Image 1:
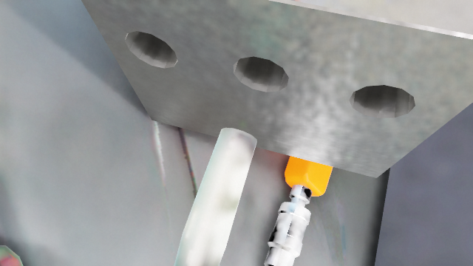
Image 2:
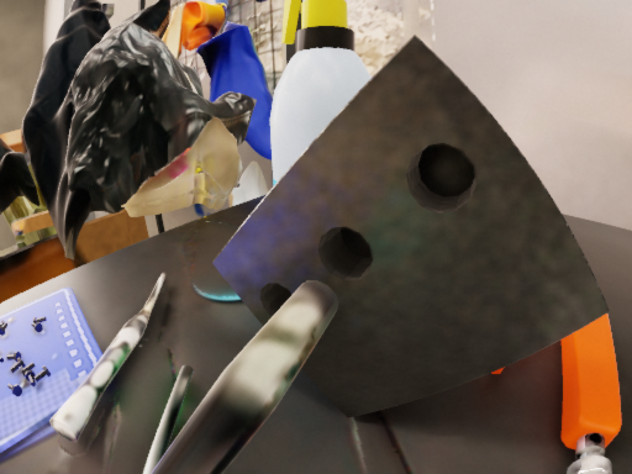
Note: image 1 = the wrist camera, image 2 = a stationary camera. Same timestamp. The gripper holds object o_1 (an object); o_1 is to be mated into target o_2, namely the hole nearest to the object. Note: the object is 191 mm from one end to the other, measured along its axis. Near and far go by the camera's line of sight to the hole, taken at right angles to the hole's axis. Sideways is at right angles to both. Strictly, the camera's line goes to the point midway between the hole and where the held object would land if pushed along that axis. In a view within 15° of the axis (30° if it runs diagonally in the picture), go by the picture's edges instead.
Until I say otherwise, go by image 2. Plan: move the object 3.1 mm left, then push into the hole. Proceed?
Not yet. Tilt the object's tail end 4.1° left and 2.9° to the near side, pivoting on its leading end. Then make that move, and push it straight in.
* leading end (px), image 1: [239, 135]
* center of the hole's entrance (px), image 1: [260, 75]
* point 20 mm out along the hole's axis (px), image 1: [242, 133]
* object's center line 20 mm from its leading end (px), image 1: [216, 202]
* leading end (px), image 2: [318, 298]
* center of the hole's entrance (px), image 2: [344, 254]
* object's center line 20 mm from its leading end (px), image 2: [275, 353]
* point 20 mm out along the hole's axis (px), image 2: [311, 287]
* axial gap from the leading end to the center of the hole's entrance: 19.5 mm
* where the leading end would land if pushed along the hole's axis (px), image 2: [349, 265]
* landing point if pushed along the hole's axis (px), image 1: [256, 80]
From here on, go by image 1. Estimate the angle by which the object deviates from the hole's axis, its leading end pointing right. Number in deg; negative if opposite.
+1.7
